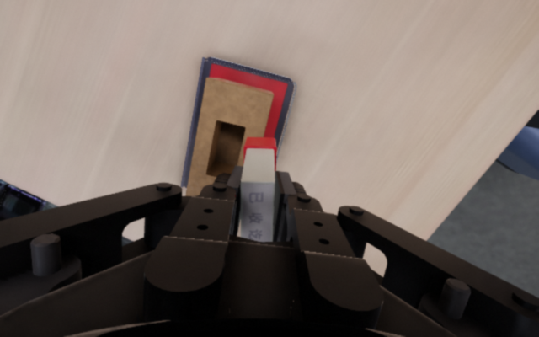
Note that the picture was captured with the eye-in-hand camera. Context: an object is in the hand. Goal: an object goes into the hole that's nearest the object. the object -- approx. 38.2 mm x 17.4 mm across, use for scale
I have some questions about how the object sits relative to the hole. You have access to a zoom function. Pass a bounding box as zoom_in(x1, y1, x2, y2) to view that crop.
zoom_in(180, 80, 340, 240)
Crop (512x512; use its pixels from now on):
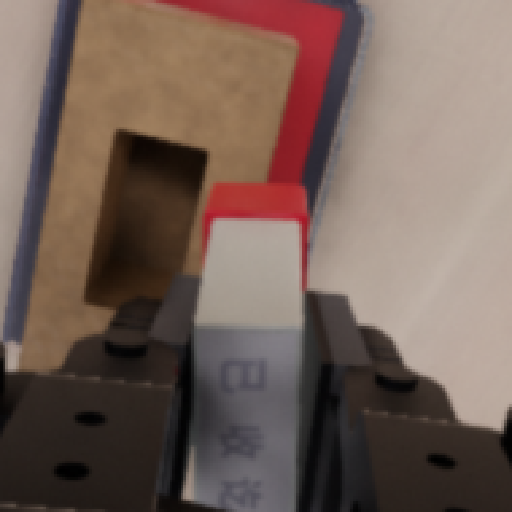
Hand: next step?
Turn the object 12 degrees clockwise, as seen from its back end. Shift the object 26.3 mm left and 1.4 mm up in the image. Then guide it straight in.
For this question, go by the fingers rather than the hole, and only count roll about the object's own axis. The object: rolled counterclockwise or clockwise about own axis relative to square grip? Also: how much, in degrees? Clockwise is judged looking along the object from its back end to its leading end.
6 degrees counterclockwise
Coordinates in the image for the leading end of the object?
(256, 279)
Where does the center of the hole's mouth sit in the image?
(144, 228)
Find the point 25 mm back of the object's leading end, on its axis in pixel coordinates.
(253, 327)
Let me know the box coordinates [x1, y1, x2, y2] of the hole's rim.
[81, 128, 210, 322]
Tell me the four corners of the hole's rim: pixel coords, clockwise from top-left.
(115, 128), (210, 151), (171, 322), (81, 302)
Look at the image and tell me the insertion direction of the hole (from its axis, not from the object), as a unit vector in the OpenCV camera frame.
[-0.02, -0.30, 0.95]
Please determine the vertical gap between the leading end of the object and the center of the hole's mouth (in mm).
34.8
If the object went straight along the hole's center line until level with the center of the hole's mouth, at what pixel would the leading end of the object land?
(258, 234)
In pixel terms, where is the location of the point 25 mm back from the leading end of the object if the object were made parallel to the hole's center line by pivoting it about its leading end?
(254, 324)
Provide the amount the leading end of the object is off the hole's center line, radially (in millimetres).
26.3
